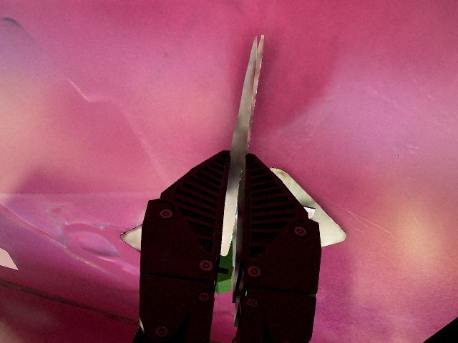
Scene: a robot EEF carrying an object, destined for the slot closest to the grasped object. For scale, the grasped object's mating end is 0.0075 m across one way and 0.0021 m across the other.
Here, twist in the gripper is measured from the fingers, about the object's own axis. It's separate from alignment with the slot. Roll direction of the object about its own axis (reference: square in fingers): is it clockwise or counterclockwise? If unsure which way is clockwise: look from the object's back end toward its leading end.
clockwise

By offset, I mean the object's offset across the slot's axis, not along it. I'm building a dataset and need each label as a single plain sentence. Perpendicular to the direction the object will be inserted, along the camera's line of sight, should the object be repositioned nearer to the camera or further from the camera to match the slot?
It should be repositioned nearer to the camera.

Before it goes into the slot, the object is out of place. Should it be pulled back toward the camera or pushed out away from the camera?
Pulled back

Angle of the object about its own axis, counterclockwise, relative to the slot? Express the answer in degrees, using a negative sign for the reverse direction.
-5

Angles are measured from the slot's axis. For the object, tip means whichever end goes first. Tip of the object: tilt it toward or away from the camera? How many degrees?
Away, 4°

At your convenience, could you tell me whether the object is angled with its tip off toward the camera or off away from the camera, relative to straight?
Toward

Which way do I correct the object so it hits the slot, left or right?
left

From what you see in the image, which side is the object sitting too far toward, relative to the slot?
The right

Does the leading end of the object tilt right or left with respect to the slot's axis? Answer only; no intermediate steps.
left

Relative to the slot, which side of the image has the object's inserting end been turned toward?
Left
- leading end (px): (221, 253)
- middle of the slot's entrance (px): (221, 270)
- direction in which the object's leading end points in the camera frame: [-0.12, 0.73, 0.68]
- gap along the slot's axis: 16 mm
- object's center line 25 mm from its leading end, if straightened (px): (220, 230)
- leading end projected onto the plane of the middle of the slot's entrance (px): (222, 267)
